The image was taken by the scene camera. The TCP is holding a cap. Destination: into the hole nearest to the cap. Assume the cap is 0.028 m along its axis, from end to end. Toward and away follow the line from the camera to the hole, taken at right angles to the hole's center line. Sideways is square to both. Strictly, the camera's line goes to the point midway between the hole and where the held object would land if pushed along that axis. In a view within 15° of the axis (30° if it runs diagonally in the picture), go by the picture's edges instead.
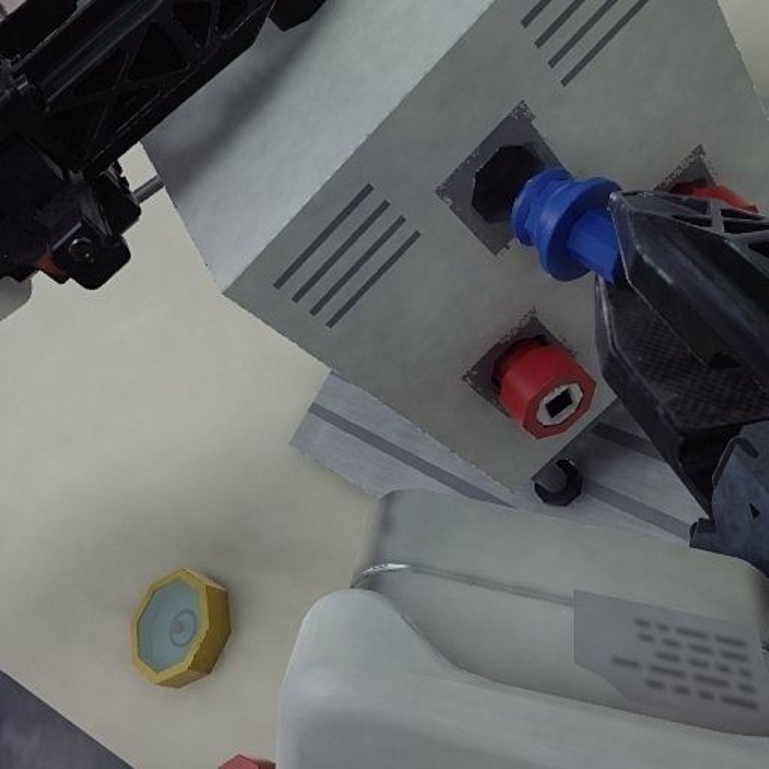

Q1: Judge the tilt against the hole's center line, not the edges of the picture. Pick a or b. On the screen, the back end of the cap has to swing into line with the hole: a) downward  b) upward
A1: a
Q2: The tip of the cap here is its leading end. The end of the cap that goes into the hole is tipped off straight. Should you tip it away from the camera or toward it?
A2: away
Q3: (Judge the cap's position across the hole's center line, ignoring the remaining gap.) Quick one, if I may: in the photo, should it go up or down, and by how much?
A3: Down, 0.7 mm
